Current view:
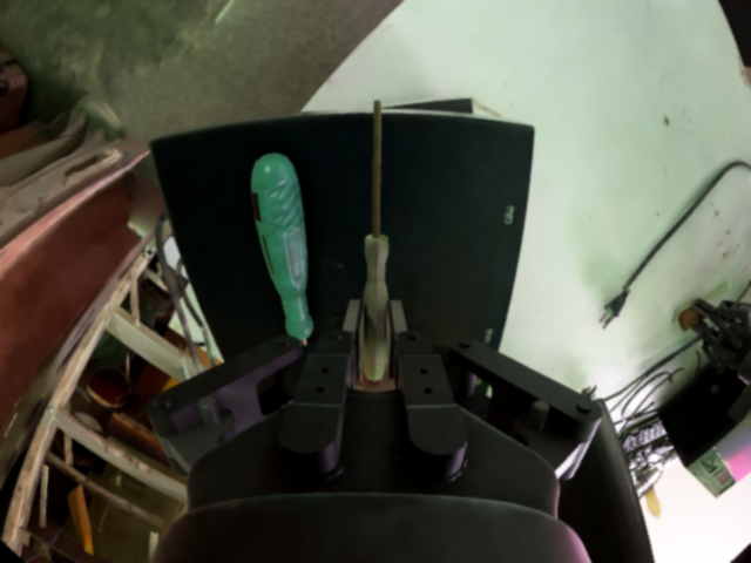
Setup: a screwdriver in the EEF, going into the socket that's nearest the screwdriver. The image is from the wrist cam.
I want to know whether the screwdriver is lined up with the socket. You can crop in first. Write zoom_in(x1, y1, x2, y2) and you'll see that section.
zoom_in(290, 280, 410, 400)
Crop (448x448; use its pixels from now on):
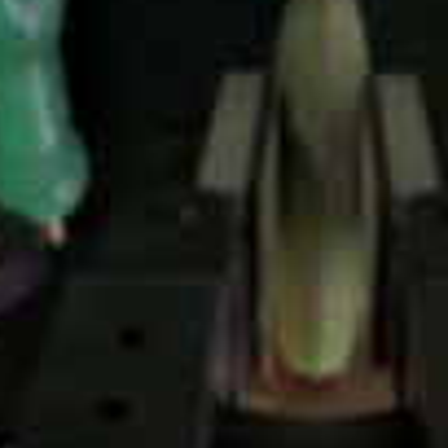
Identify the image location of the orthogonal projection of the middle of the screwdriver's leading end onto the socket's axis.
(304, 350)
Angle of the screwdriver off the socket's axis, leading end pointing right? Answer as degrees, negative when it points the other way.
-1
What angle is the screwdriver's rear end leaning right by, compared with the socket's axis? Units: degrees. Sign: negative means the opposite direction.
+1
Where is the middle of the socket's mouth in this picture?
(304, 362)
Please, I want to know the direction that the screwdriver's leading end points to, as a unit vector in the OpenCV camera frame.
[-0.01, 0.91, 0.41]
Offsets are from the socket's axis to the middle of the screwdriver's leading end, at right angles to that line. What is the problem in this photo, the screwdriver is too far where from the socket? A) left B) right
B
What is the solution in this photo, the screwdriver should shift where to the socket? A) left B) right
A
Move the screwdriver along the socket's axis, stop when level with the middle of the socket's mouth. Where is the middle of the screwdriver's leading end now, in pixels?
(315, 364)
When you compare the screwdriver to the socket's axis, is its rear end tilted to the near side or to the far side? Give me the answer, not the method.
Far side
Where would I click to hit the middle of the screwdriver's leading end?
(315, 352)
